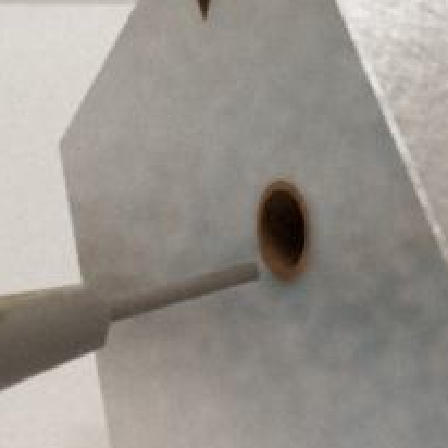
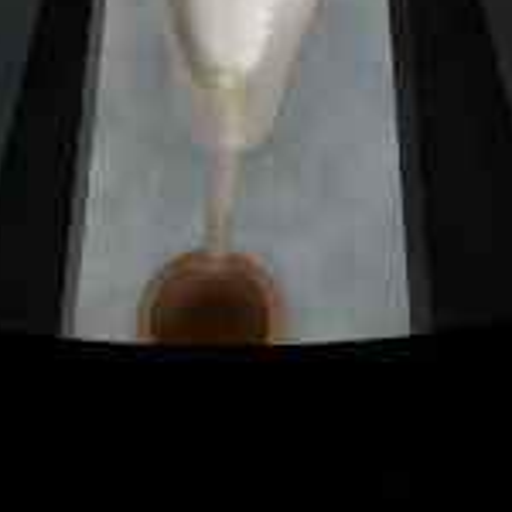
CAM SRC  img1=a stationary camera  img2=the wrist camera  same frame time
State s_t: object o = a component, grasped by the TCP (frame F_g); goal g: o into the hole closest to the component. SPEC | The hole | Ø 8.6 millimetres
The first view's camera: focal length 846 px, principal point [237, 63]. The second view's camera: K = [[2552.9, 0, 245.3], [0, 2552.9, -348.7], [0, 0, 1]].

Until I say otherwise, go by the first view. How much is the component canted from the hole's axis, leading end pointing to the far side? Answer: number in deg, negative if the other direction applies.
-5.5
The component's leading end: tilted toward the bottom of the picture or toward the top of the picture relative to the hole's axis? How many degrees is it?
up, 9.5°
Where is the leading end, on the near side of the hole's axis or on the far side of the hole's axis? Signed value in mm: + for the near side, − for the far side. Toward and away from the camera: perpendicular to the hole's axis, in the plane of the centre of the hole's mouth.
-2.6
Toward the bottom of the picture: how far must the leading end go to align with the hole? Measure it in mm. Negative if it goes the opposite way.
-4.0
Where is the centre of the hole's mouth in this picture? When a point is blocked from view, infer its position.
[282, 229]
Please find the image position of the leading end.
[254, 270]
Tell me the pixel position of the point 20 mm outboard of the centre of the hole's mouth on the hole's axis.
[106, 239]
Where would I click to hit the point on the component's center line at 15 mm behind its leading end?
[122, 306]
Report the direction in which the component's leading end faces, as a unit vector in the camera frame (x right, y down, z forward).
[0.88, -0.13, 0.45]
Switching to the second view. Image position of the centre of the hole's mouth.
[209, 321]
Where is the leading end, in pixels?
[217, 245]
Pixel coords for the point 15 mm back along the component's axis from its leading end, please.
[224, 135]
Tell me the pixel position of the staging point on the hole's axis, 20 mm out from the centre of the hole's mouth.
[215, 230]
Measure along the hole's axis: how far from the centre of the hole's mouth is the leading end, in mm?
2.2 mm
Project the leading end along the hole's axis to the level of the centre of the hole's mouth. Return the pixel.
[216, 255]
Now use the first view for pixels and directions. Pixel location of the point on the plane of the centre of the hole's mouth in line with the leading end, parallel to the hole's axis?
[272, 269]
